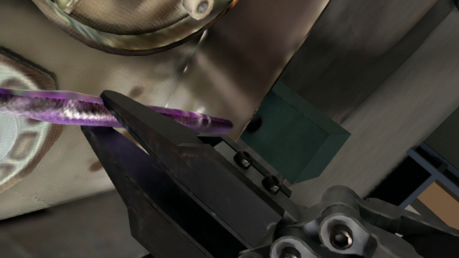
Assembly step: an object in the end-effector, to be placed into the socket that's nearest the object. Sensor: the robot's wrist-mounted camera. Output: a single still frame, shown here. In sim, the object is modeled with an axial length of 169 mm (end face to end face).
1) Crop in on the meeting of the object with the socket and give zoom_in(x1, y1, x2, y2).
zoom_in(150, 50, 280, 180)
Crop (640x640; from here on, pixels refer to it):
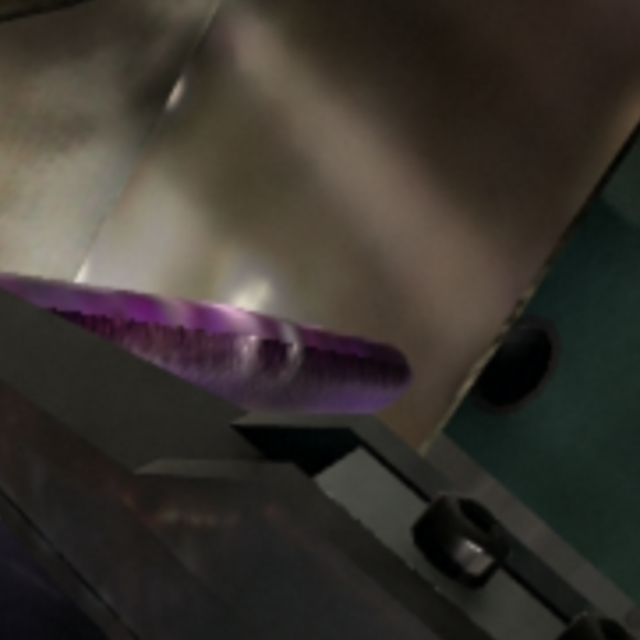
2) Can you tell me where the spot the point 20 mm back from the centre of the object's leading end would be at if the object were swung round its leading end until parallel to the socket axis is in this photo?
[280, 382]
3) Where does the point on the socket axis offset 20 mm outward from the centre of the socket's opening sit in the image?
[416, 362]
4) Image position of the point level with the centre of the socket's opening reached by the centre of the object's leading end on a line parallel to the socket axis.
[491, 385]
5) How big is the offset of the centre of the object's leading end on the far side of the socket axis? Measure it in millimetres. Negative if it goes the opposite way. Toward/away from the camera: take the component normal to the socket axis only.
3
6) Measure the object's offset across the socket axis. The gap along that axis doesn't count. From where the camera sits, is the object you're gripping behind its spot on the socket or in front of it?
Behind
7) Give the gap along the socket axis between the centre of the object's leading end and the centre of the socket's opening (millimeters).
19
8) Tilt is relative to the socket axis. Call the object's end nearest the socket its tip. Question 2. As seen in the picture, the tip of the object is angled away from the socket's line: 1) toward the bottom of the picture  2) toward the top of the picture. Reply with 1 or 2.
1
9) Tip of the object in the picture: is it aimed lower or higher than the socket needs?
lower
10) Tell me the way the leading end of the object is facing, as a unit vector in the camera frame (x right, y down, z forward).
[0.46, 0.05, 0.89]
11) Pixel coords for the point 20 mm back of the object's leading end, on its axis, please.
[295, 372]
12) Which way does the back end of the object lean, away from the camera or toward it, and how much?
Toward the camera, 5 degrees.
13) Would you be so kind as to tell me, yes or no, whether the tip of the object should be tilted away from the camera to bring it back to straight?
No
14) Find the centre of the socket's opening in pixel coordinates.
[514, 365]
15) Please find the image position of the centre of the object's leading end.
[398, 384]
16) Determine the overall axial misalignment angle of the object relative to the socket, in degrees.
5
